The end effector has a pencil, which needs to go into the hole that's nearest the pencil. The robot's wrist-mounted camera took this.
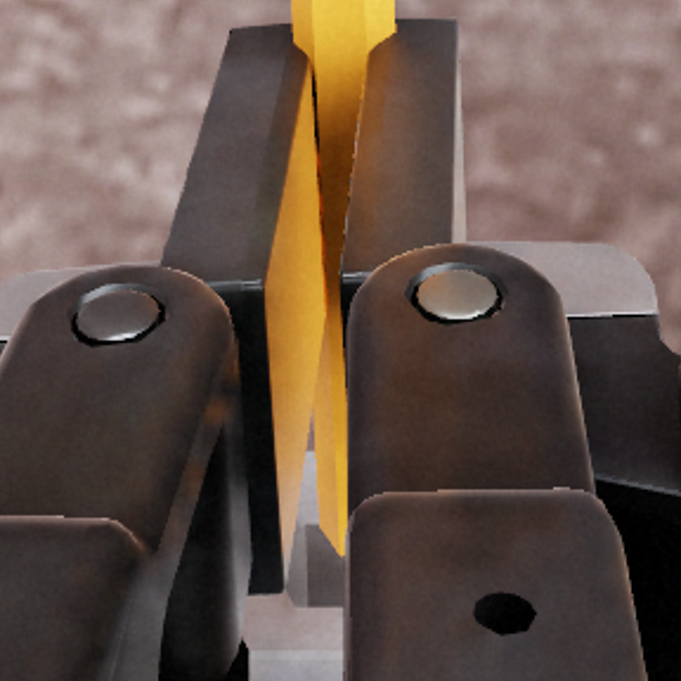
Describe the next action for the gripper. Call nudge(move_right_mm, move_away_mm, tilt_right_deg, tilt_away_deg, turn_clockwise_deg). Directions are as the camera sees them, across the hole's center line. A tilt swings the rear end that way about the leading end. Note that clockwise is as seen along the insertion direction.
nudge(-3.0, 1.9, 1, -2, 0)
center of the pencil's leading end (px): (367, 524)
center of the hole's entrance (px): (331, 564)
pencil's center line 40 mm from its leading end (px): (345, 70)
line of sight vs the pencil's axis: 50 degrees
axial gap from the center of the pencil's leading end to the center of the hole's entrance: 5.2 mm
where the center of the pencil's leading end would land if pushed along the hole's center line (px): (368, 579)
